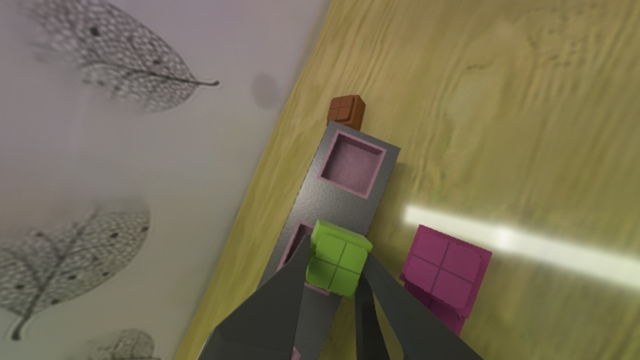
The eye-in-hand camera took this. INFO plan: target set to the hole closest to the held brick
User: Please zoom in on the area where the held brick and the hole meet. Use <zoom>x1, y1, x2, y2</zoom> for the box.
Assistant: <zoom>240, 160, 410, 330</zoom>
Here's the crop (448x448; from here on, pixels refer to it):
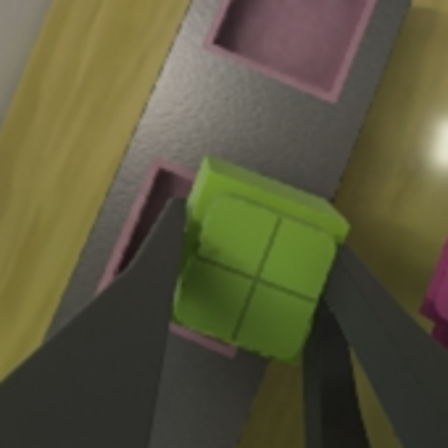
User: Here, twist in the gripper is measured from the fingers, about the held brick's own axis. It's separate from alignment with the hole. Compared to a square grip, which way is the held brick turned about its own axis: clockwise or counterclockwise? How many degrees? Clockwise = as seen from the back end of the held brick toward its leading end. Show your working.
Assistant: Across its leading end, its midline runs from (181, 215) to (303, 261)
Square in the fingers, that would run from (178, 224) to (306, 251)
So it's rolled about 9° clockwise
Answer: 9 deg clockwise
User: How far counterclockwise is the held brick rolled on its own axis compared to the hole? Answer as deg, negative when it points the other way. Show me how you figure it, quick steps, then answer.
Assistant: Across its leading end, its midline runs from (181, 215) to (303, 261)
Matched to the hole, that would run from (182, 213) to (302, 263)
So it's rolled about 2° counterclockwise
Answer: 2
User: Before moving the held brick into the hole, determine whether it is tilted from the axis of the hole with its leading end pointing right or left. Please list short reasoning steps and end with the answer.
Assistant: Leading end at (242, 238)
20 mm back along its center line: (253, 270)
If it were straight, that would be at (248, 261)
The difference has a component of 5.3 px right
At about 4.86 px/mm, that's 5.3 / 4.86 = 1.1 mm
Its back end leans asin(1.1 / 20) = 3° that way, so its leading end points left
Answer: left
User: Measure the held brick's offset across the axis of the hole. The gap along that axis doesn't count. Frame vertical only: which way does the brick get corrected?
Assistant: Toward the bottom
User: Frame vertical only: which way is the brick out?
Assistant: Toward the top
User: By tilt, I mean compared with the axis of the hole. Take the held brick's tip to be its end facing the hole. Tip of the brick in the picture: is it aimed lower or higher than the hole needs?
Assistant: higher
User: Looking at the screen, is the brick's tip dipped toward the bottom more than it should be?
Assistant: No
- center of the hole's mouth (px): (193, 255)
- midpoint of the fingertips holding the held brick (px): (247, 232)
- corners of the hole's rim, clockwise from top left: (158, 166), (280, 219), (228, 347), (105, 291)
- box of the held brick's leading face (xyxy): [157, 153, 326, 322]
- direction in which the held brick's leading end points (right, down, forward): [-0.05, 0.01, 1.00]
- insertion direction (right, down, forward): [0.00, 0.11, 0.99]
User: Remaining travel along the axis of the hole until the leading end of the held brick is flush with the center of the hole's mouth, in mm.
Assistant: Unclear from nearly end-on: probably 3 to 19 mm. A side view would help.
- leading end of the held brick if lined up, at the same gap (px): (191, 268)
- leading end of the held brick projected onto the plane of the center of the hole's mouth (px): (240, 227)
